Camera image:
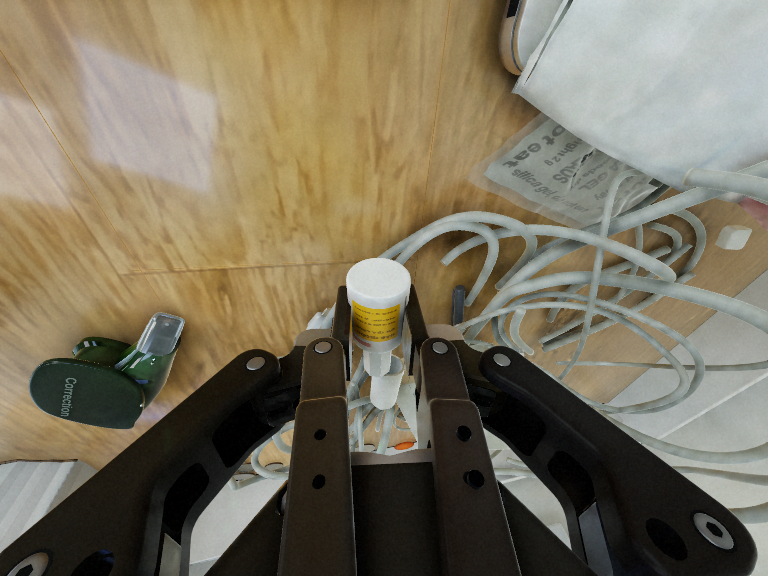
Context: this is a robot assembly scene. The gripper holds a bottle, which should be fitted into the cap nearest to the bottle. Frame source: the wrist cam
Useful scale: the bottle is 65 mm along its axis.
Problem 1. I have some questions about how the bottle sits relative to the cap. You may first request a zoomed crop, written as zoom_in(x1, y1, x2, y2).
zoom_in(300, 260, 480, 440)
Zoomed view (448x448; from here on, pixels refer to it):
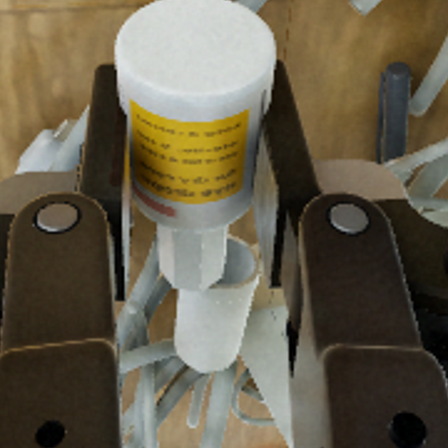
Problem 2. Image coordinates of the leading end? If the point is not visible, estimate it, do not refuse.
[192, 261]
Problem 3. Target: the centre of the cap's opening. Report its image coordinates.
[220, 259]
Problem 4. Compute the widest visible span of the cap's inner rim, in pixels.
68 px
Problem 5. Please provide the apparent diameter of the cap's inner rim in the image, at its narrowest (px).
48 px
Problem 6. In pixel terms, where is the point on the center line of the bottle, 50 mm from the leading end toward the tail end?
[195, 105]
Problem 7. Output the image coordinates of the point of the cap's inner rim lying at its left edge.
[187, 253]
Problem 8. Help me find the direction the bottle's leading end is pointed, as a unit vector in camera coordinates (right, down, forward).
[-0.02, 0.73, 0.68]
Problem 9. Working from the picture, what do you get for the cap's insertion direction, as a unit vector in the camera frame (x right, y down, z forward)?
[-0.12, 0.88, 0.46]
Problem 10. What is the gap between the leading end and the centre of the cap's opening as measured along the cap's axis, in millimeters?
7.9 mm
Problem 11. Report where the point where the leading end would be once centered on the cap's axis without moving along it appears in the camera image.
[225, 234]
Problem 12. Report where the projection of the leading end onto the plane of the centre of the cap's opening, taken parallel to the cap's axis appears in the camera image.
[188, 287]
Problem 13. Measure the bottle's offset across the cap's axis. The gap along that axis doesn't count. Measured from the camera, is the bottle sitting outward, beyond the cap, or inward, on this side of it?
Inward
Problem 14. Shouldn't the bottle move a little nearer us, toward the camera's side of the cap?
No
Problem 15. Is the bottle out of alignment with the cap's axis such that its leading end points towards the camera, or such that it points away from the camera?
Away
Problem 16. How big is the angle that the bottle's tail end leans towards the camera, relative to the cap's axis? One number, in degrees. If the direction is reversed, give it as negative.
16.0
